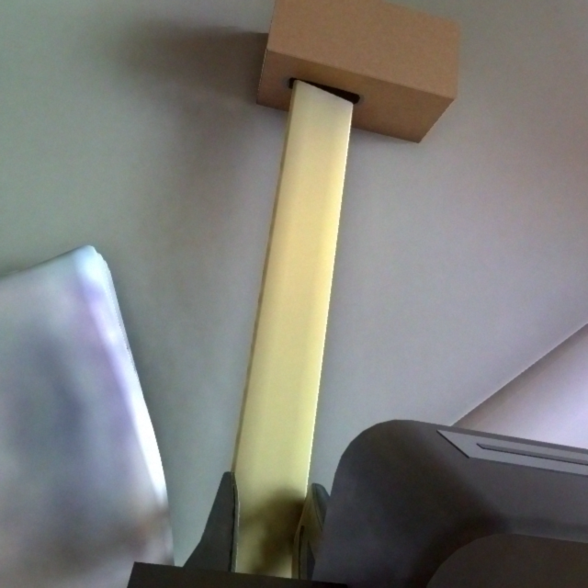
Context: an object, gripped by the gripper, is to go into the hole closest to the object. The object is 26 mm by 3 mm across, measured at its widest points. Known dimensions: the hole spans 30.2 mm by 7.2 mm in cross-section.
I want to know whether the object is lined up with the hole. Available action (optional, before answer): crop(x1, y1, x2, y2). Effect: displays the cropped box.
crop(170, 0, 490, 320)
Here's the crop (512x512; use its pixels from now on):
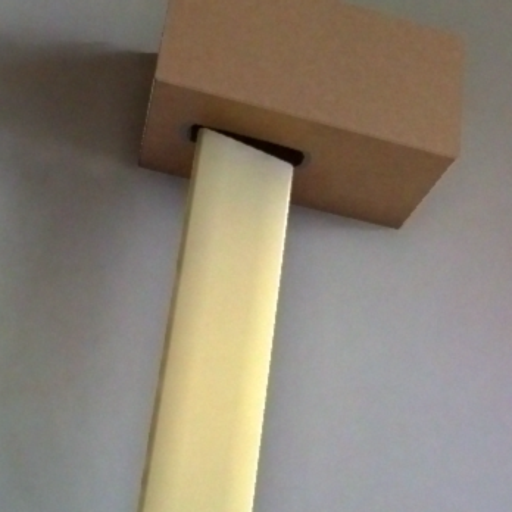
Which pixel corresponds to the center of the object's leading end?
[246, 149]
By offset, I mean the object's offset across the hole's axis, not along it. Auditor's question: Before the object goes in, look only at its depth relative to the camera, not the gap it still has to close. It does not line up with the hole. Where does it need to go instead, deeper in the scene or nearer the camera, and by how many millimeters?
Deeper in the scene, 1.6 mm
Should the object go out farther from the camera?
Yes
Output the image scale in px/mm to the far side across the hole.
2.7
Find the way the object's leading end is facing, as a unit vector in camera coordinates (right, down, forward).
[0.13, -0.95, 0.28]
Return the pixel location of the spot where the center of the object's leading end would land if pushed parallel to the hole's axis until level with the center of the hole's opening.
[247, 142]
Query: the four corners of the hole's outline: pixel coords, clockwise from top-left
[190, 121], [307, 151], [298, 169], [184, 140]
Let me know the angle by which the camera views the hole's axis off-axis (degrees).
51.1
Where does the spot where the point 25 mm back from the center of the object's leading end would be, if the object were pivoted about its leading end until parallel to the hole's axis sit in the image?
[234, 236]
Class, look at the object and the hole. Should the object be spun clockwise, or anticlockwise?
anticlockwise
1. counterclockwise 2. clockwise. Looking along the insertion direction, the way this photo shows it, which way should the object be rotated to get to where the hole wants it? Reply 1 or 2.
1
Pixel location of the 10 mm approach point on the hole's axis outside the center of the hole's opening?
[241, 179]
